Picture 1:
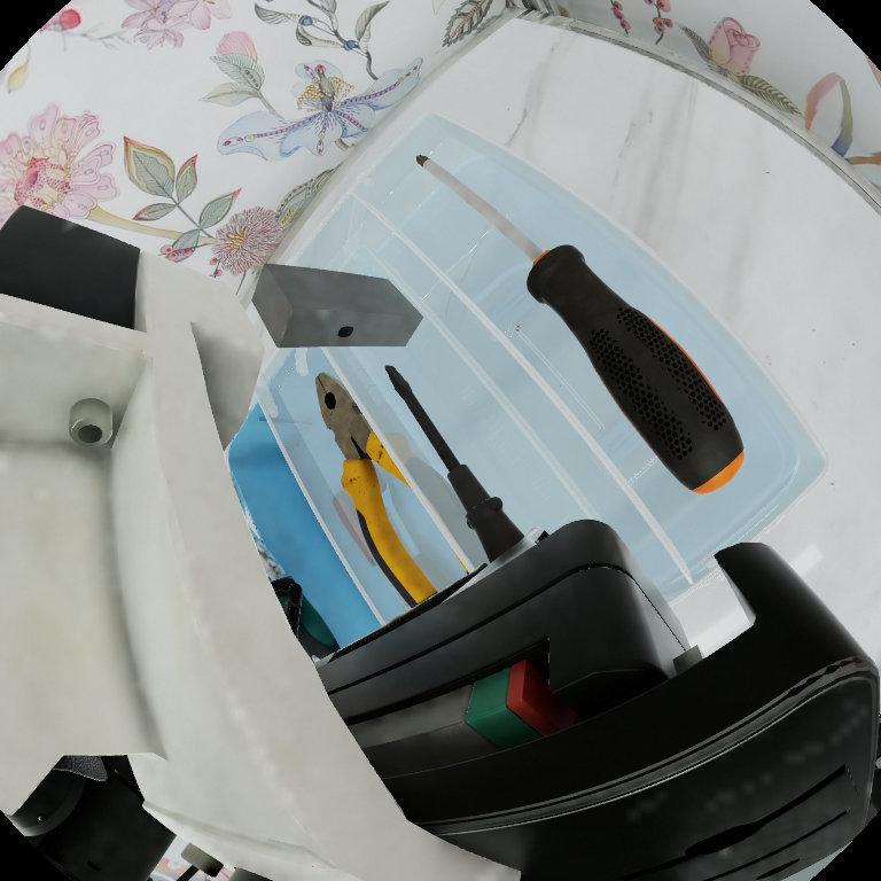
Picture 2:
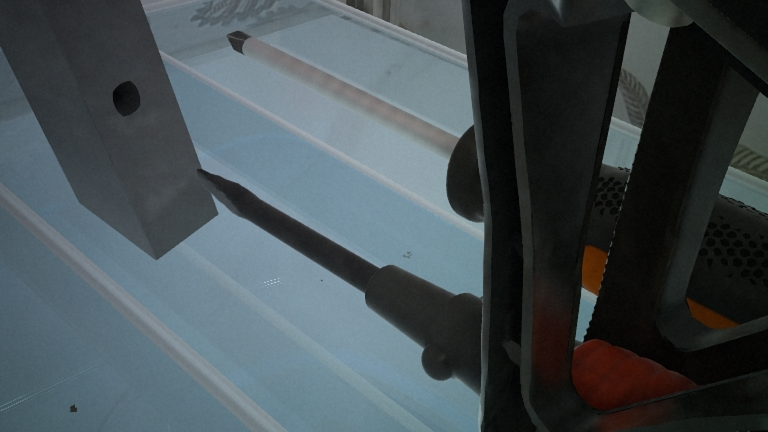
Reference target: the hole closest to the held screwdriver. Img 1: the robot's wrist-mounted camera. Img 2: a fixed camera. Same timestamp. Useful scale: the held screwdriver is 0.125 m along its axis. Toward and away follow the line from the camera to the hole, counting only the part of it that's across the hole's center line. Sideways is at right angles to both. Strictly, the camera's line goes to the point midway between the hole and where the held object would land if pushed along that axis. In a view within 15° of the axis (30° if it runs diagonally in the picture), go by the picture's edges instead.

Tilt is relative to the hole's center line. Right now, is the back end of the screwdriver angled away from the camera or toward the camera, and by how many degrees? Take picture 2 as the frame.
Toward the camera, 5 degrees

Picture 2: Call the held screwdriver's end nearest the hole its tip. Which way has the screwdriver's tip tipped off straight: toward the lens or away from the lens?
Away from the lens, by 5°.

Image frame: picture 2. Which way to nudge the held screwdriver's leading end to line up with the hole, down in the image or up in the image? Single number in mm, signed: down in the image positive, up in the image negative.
-5

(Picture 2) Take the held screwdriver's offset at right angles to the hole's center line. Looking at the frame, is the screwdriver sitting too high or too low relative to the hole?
Too low

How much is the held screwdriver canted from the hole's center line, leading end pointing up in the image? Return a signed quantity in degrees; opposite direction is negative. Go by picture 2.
-1

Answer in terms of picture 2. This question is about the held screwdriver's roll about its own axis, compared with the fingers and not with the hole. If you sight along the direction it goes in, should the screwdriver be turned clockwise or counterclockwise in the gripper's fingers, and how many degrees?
Clockwise, 19 degrees

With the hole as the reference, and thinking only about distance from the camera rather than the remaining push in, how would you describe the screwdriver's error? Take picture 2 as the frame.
Further from the camera than the target
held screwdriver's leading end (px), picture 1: (388, 365)
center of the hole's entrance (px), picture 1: (345, 331)
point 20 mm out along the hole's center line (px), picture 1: (371, 365)
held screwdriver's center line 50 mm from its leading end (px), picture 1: (458, 473)
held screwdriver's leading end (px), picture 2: (200, 177)
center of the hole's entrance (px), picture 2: (126, 98)
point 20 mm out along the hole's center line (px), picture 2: (190, 136)
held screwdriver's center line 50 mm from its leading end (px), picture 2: (388, 290)
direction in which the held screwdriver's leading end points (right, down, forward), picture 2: [-0.68, -0.36, 0.64]
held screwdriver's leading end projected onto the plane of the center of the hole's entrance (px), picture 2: (139, 138)
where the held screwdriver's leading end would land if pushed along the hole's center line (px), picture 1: (363, 333)
